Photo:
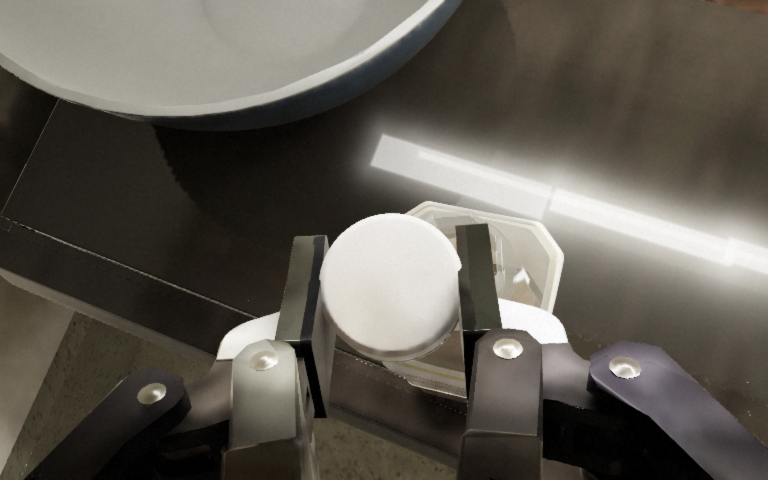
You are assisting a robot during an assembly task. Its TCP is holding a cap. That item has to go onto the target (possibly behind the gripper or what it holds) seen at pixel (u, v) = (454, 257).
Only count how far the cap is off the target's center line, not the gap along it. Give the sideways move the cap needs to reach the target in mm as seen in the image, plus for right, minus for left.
+12.8 mm
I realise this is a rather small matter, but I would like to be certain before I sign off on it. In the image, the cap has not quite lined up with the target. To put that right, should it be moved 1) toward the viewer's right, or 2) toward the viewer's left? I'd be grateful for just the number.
1
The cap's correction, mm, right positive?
12.8 mm
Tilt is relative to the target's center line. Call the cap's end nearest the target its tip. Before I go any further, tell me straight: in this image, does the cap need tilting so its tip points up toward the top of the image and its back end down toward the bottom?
No
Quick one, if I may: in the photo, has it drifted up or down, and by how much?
Down, 12.3 mm
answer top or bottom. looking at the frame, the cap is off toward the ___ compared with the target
bottom
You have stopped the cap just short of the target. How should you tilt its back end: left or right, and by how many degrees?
Left, 3.6°
